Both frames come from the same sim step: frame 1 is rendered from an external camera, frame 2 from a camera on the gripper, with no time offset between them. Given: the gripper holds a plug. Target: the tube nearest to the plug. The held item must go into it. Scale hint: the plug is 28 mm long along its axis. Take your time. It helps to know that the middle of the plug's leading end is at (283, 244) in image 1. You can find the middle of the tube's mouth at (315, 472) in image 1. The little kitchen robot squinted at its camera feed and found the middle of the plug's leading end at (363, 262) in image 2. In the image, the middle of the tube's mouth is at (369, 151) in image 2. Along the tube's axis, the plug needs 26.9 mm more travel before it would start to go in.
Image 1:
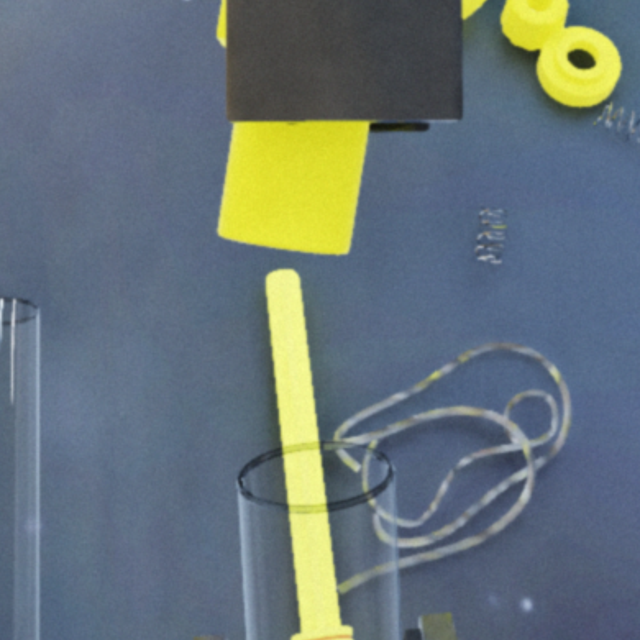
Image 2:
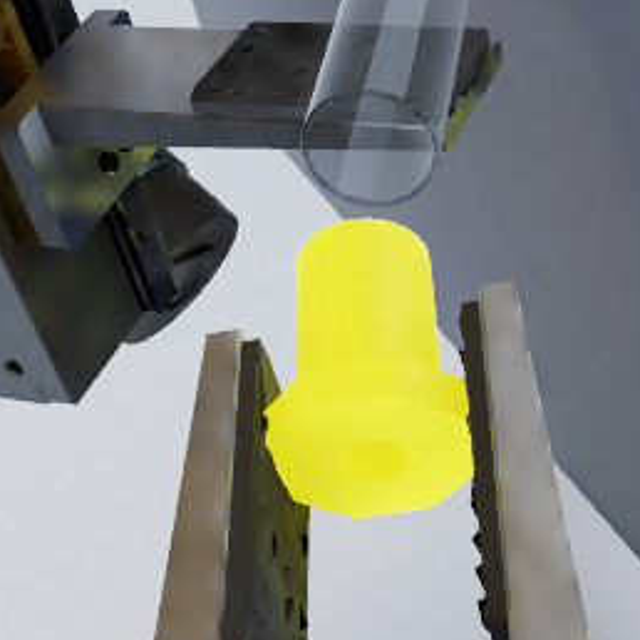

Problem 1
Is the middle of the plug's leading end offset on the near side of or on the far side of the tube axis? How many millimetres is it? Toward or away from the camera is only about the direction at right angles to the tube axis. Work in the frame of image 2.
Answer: Near side, 3.8 mm
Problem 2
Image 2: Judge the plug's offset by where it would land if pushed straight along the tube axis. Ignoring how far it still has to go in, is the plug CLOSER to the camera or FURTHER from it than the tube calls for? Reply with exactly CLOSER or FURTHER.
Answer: CLOSER
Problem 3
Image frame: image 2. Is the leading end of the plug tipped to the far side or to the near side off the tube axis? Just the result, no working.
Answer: Near side
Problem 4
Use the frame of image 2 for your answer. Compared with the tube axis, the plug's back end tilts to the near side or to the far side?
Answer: Far side
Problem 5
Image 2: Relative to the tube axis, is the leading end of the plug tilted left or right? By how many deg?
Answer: Left, 13°
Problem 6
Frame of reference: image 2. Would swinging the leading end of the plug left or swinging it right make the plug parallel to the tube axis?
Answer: Right
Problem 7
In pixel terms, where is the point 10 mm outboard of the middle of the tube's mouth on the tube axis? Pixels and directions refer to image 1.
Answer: (311, 390)
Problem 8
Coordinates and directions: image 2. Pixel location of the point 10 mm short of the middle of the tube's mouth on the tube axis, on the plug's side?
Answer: (358, 196)
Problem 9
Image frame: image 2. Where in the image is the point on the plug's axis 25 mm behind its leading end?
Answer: (373, 434)
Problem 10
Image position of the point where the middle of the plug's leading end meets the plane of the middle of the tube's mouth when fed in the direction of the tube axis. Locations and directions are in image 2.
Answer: (393, 132)
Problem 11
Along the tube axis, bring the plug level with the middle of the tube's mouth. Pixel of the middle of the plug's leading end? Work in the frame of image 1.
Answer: (294, 460)
